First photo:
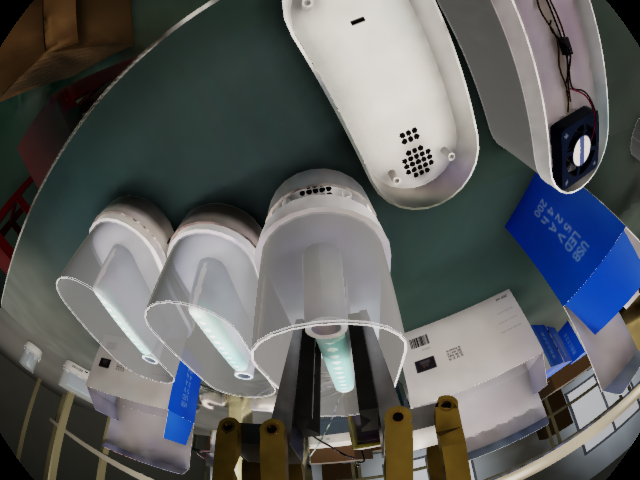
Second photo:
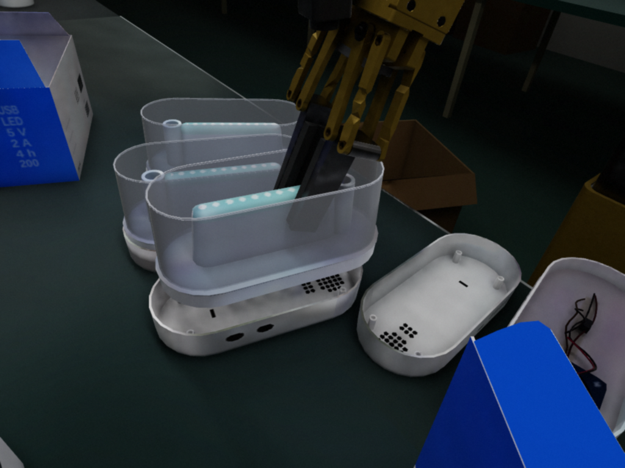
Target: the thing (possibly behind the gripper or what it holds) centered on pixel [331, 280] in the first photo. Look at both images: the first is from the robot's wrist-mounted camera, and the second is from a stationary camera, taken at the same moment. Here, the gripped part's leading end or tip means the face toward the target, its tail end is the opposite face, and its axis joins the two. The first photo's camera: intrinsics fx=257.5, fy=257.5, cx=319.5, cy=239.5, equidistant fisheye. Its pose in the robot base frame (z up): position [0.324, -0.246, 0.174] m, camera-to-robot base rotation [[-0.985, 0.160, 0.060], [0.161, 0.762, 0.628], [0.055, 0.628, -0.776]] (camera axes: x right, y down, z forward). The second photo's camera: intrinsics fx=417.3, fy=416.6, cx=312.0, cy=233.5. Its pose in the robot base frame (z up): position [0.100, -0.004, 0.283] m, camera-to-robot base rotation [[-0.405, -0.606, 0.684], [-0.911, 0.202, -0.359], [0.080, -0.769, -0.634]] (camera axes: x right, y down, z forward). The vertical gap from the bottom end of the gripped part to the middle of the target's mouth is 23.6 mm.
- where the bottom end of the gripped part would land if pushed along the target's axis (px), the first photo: [329, 273]
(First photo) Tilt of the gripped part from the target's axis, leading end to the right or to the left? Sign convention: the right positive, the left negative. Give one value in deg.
0.9
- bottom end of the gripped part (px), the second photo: [273, 255]
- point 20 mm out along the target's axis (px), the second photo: [262, 260]
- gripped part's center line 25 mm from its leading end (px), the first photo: [334, 324]
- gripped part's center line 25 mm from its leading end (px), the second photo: [273, 231]
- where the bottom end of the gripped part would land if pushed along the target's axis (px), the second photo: [273, 275]
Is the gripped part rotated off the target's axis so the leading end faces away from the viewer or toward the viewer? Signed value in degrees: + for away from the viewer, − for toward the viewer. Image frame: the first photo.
-1.1
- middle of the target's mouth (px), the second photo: [262, 278]
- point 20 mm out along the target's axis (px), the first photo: [333, 299]
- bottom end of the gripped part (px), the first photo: [332, 295]
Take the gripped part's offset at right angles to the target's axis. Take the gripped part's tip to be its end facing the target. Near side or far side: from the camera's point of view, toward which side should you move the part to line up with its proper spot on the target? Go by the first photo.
Far side
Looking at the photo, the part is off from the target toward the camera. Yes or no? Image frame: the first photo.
Yes
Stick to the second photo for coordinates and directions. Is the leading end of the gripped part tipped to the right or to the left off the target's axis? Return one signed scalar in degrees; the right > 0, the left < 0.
1.4
